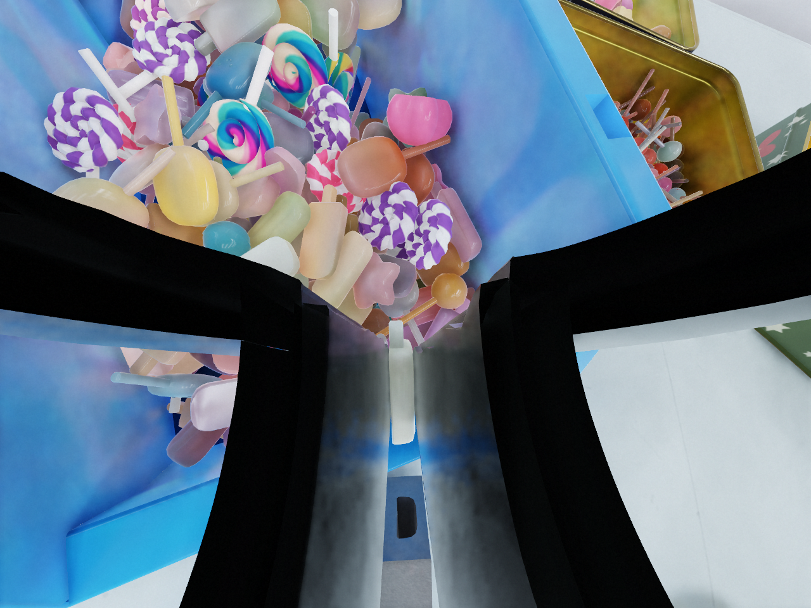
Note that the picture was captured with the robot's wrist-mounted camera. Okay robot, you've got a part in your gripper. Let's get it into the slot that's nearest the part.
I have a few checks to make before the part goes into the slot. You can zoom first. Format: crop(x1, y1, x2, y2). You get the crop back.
crop(130, 118, 620, 608)
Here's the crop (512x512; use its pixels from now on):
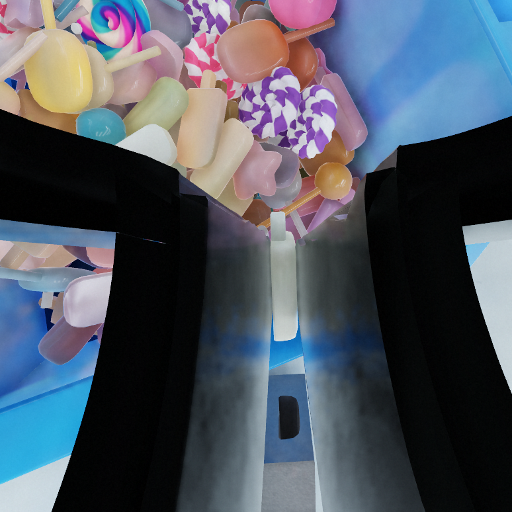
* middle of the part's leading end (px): x=285, y=330
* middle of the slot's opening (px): x=289, y=415
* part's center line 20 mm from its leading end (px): x=283, y=261
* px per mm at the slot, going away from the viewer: 2.8
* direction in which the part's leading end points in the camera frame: [0.02, 0.97, 0.24]
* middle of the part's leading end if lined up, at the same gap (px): x=284, y=309
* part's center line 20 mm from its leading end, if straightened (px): x=282, y=259
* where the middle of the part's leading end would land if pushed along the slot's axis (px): x=289, y=446
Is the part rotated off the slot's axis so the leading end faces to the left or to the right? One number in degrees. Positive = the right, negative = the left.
-0.5
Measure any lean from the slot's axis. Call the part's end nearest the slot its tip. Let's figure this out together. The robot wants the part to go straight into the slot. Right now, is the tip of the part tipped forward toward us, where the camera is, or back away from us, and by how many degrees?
Back away from us, 2.0 degrees.
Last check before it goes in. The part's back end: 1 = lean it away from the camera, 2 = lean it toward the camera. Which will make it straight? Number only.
1
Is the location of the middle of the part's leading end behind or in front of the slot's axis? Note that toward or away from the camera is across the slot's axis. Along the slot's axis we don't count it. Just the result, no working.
in front
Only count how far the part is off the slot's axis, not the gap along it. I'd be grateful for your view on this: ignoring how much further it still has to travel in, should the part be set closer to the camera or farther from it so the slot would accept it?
farther
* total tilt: 2.1°
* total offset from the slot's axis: 9.7 mm
